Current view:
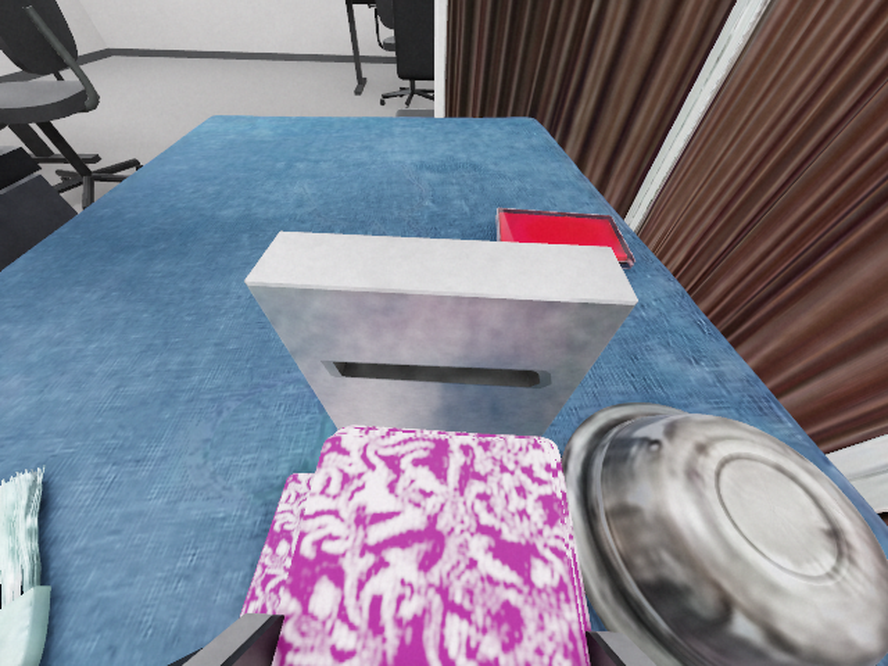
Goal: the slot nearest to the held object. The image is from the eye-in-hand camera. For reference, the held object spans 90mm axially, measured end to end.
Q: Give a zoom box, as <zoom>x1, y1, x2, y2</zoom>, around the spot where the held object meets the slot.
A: <zoom>230, 156, 740, 666</zoom>
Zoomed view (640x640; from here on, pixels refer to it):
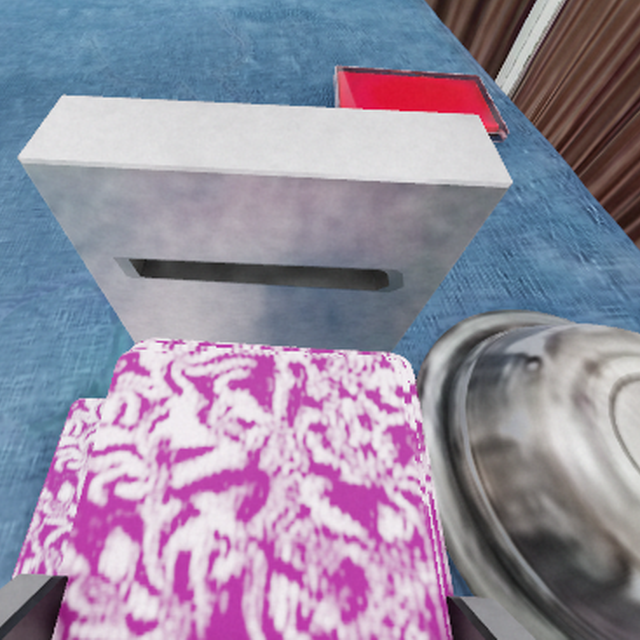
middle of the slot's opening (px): (260, 274)
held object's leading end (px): (270, 347)
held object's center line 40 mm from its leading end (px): (258, 607)
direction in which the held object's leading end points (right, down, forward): [0.05, -0.79, 0.61]
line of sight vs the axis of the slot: 58.1°
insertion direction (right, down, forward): [0.05, -0.77, 0.64]
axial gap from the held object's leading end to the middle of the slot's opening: 18 mm
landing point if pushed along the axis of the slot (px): (274, 274)
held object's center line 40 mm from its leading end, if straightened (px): (257, 608)
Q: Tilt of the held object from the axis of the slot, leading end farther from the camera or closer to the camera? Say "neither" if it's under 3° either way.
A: neither
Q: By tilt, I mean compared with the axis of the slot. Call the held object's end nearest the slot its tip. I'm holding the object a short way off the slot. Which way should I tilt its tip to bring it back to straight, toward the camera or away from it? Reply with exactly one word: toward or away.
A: away
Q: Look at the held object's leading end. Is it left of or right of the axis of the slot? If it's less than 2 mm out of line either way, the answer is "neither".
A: right
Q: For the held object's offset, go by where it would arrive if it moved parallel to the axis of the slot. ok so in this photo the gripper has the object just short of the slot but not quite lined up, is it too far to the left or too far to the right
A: too far to the right
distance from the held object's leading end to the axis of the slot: 3 mm
